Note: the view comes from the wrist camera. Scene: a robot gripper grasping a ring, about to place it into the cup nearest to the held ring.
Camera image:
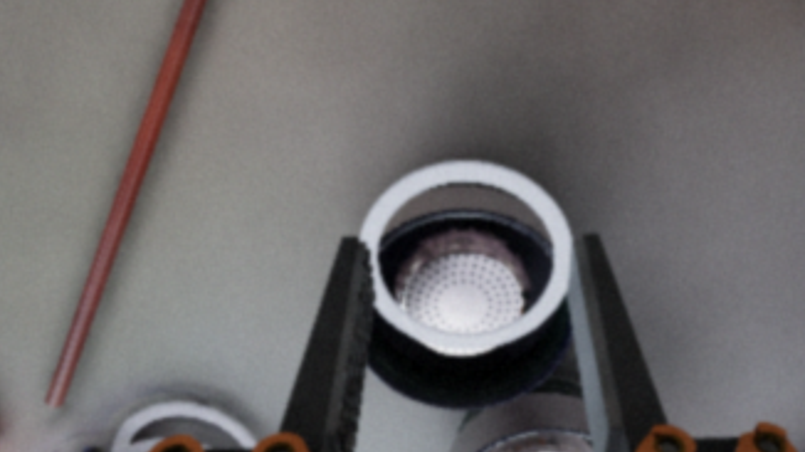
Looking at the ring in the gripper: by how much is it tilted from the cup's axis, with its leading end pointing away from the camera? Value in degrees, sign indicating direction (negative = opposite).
-5
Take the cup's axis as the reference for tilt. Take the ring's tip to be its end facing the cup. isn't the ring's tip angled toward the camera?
yes
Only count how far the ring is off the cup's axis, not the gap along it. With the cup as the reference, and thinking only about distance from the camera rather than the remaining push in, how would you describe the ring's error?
Closer to the camera than the target
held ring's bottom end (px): (466, 260)
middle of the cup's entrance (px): (463, 317)
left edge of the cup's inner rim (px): (351, 319)
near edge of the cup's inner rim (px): (461, 214)
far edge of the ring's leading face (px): (468, 346)
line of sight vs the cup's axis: 30 deg
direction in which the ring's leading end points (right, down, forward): [-0.02, -0.50, 0.87]
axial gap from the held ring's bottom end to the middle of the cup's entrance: 0.5 cm
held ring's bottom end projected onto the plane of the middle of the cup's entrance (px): (466, 252)
